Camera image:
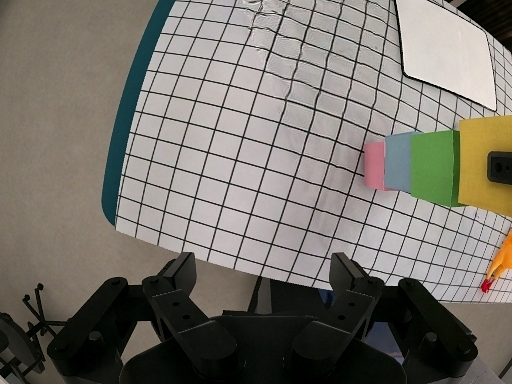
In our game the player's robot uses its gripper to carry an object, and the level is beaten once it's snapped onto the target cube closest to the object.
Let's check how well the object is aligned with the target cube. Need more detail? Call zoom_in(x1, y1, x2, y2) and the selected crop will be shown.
zoom_in(342, 70, 512, 240)
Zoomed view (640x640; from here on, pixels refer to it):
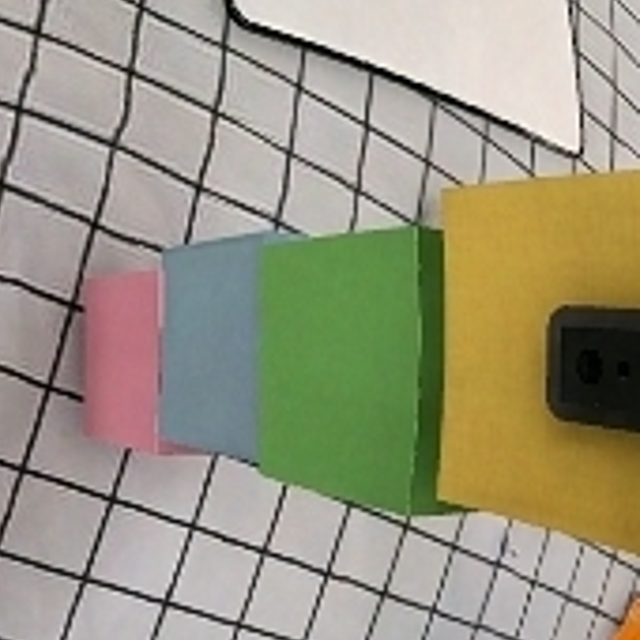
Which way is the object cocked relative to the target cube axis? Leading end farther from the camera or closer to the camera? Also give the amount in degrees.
5° closer
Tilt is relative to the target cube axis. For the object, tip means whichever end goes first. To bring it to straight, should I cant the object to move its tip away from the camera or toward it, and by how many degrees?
Tip away from the camera, 5°
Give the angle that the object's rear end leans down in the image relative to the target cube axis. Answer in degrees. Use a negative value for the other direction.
1
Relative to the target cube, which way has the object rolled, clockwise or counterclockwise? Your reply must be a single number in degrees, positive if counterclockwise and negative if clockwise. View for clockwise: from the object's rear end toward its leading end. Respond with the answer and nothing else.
1
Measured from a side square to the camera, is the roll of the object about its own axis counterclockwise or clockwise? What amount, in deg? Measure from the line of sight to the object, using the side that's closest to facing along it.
1° counterclockwise
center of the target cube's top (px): (504, 376)
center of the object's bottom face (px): (520, 348)
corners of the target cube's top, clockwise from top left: (415, 222), (574, 251), (565, 506), (407, 519)
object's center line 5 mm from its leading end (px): (535, 349)
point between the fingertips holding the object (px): (628, 364)
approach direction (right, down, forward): [0.03, -0.13, 0.99]
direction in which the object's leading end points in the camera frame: [-0.06, -0.15, 0.99]
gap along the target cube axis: 7.8 mm
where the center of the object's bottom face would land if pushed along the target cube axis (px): (499, 347)
